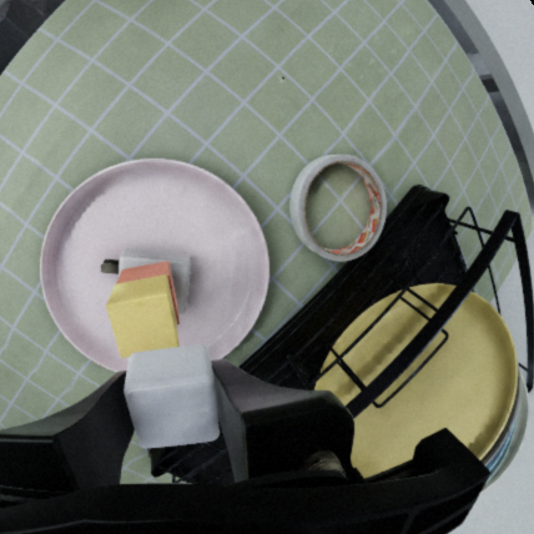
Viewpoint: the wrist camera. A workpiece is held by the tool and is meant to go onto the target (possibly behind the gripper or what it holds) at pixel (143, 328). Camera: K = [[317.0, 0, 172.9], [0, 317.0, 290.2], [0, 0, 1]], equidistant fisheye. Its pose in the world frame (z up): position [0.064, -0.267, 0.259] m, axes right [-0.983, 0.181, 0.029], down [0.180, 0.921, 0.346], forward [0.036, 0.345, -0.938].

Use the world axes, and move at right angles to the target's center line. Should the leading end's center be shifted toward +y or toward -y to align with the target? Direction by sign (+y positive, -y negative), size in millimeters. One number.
-8.9
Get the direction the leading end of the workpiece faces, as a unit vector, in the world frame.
[0.00, -0.01, -1.00]
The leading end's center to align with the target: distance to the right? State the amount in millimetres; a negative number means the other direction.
-15.2
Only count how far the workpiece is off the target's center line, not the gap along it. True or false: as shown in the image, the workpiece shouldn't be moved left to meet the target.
False
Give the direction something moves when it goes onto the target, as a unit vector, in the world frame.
[0.00, 0.00, -1.00]
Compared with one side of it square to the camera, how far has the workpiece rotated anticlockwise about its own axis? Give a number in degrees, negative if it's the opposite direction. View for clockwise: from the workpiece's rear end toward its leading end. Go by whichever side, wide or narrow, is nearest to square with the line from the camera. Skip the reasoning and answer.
6
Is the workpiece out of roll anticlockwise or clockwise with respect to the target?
Clockwise
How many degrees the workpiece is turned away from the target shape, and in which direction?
3° clockwise
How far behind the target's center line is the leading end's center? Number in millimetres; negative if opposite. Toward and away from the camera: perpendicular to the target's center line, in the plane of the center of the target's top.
5.5
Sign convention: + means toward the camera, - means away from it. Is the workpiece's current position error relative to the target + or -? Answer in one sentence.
The error is -.
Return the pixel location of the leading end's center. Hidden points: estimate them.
(172, 378)
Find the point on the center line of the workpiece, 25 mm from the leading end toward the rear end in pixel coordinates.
(174, 416)
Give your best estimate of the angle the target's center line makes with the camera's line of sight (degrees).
27°
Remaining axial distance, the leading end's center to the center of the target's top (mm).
36.9 mm
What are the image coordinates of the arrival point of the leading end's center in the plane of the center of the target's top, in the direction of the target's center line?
(170, 338)
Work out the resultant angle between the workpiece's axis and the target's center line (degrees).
1°
